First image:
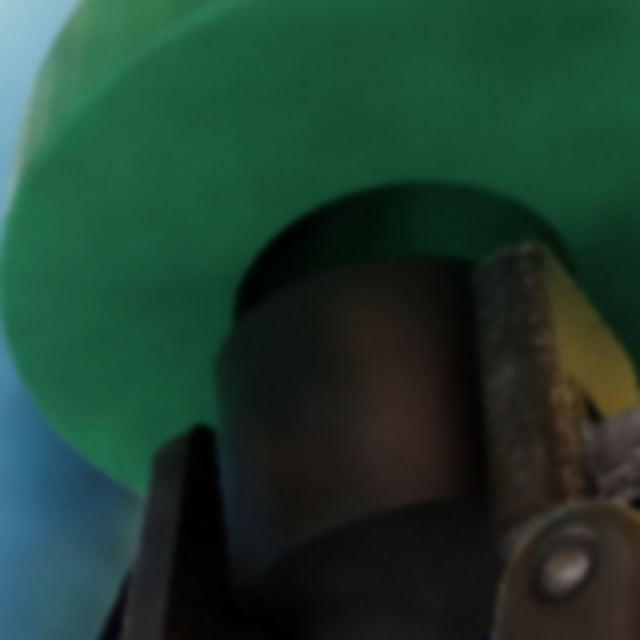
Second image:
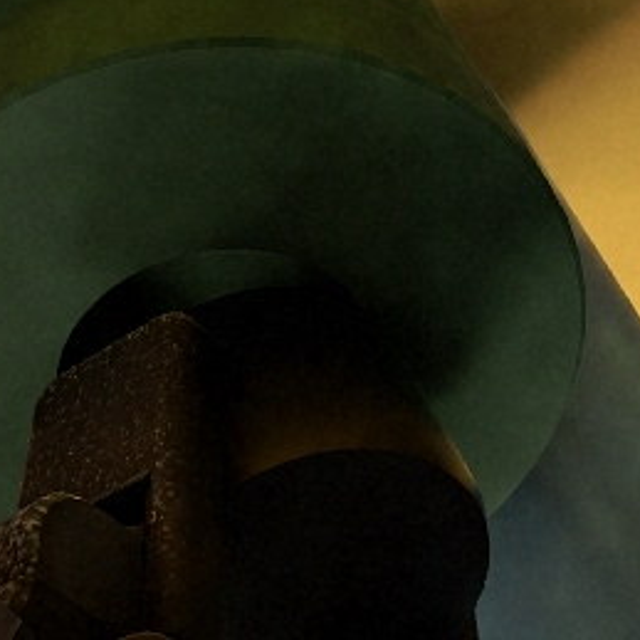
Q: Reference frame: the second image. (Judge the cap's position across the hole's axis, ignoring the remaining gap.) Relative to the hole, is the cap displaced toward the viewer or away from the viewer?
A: Away from the viewer
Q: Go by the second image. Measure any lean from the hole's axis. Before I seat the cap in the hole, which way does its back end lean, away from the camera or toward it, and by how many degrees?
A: Toward the camera, by 4 degrees.
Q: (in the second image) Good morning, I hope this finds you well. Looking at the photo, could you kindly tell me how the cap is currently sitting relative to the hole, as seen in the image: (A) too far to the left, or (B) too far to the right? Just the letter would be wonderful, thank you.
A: B
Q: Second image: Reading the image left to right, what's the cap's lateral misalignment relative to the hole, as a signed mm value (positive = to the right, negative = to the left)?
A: +3 mm
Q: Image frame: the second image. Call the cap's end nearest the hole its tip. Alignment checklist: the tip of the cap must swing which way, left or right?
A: right
